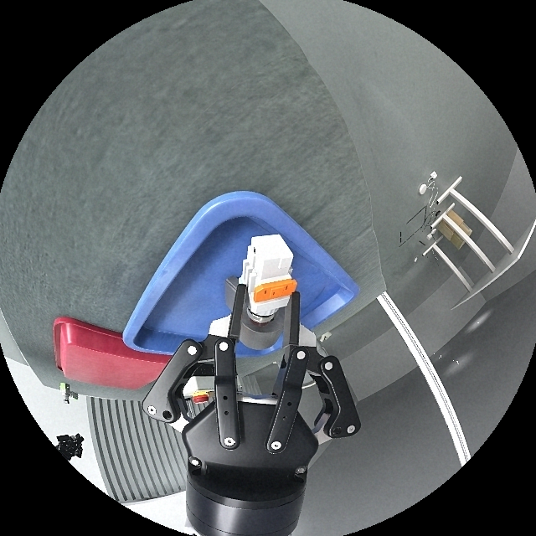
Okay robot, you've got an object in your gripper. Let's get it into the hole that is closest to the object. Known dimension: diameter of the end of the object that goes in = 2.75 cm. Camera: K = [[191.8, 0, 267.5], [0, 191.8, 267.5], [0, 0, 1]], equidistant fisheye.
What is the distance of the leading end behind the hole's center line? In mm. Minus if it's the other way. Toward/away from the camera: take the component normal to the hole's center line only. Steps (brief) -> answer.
Leading end at (259, 316), hole at (263, 308)
Gap along the axis ≈ 1.7 mm
Pushed straight in, it lands at (259, 317)
Its miss has a component of 9.4 px toward the viewer
Scale that way ≈ 0.92 px/mm
Offset = 9.4 / 0.92 = 10.2 mm
Answer: -10.2
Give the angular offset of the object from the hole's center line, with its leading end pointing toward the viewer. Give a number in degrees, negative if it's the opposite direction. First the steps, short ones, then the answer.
Leading end at (259, 316)
50 mm back along its center line: (267, 280)
If it were straight, that would be at (267, 282)
The difference has a component of 2.0 px away from the viewer
At about 1.09 px/mm, that's 2.0 / 1.09 = 1.8 mm
Its tail end leans asin(1.8 / 50) = 2° that way, so its leading end points toward the viewer
Answer: 2
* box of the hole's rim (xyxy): [248, 296, 278, 322]
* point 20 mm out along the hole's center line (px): (266, 297)
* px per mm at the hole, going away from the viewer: 0.9
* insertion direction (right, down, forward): [-0.15, 0.68, 0.72]
